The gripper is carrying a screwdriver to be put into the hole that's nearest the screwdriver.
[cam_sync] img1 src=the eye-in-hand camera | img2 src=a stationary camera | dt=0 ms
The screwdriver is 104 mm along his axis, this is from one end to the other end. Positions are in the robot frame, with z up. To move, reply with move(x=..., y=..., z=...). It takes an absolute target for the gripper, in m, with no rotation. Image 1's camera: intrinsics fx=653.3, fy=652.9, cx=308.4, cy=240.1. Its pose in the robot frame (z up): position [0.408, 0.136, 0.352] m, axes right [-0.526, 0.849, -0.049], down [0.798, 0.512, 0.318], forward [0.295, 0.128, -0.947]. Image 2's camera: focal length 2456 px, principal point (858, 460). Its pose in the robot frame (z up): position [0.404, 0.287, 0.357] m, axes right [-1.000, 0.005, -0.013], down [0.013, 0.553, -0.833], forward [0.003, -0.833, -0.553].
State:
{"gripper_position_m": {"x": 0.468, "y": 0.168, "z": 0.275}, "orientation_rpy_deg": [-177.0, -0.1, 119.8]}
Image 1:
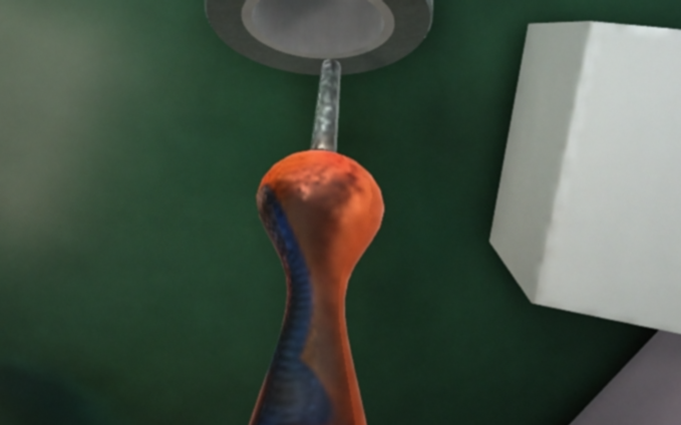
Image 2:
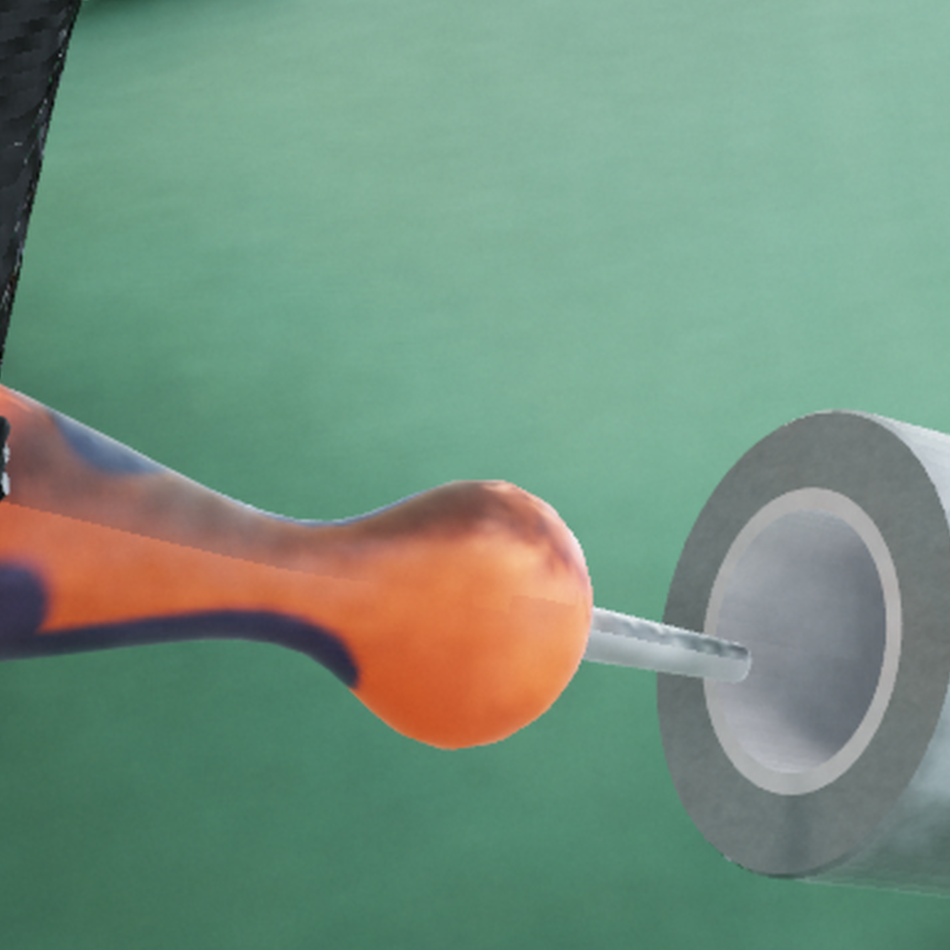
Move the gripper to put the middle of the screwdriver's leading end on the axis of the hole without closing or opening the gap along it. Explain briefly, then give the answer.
Now at {"x": 0.468, "y": 0.168, "z": 0.275}
Move by {"x": 0.000, "y": -0.003, "z": 0.001}
x: 0.468 + 0.000 = 0.468
y: 0.168 - 0.003 = 0.165
z: 0.275 + 0.001 = 0.276
=> move(x=0.468, y=0.165, z=0.276)
